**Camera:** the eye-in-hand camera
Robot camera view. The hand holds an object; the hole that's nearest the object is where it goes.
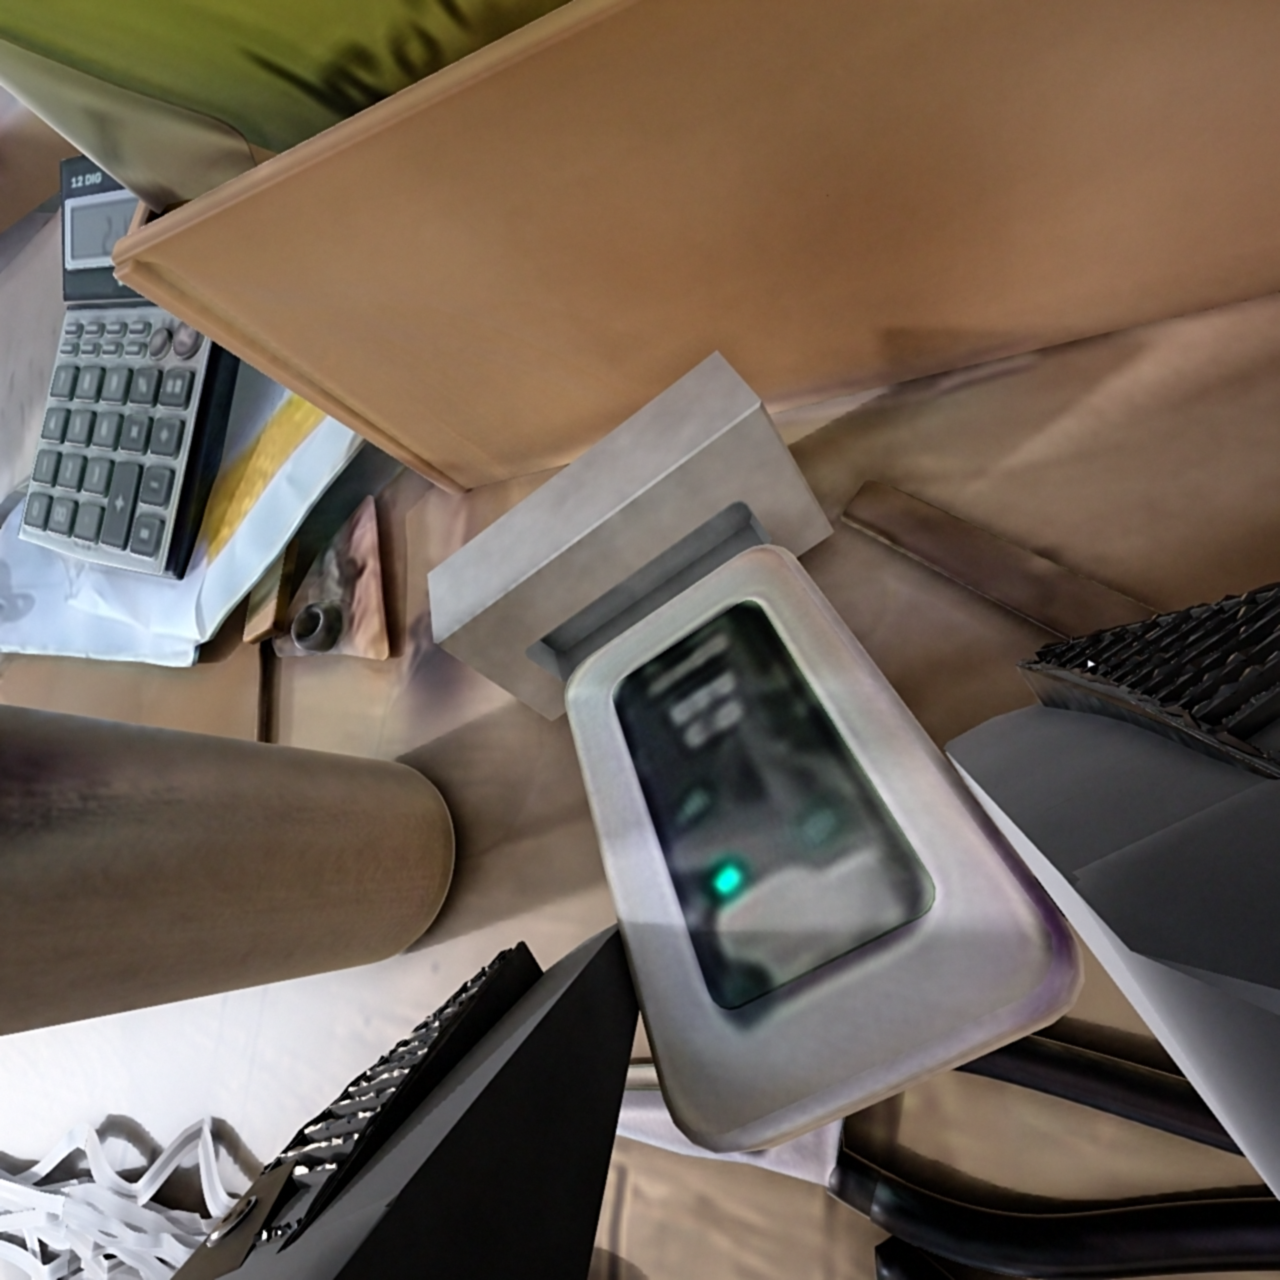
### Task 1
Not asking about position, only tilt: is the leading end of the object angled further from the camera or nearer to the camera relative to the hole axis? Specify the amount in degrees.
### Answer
further, 1 deg
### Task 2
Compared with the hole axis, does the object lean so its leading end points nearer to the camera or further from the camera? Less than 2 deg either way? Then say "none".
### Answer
none
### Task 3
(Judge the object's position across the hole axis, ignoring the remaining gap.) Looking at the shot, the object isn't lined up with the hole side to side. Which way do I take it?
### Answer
Left
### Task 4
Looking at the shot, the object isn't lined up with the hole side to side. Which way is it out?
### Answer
Right
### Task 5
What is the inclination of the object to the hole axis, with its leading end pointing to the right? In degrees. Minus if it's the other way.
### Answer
0
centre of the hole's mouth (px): [647, 598]
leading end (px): [673, 619]
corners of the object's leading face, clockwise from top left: [570, 664], [752, 538], [778, 575], [605, 691]
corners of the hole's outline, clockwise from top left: [521, 652], [742, 495], [775, 544], [566, 686]
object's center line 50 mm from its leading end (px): [755, 798]
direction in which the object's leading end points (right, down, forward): [-0.26, -0.67, 0.69]
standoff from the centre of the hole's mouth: 10.0 mm
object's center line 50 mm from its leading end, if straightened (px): [756, 799]
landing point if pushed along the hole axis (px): [661, 592]
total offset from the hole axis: 3.8 mm
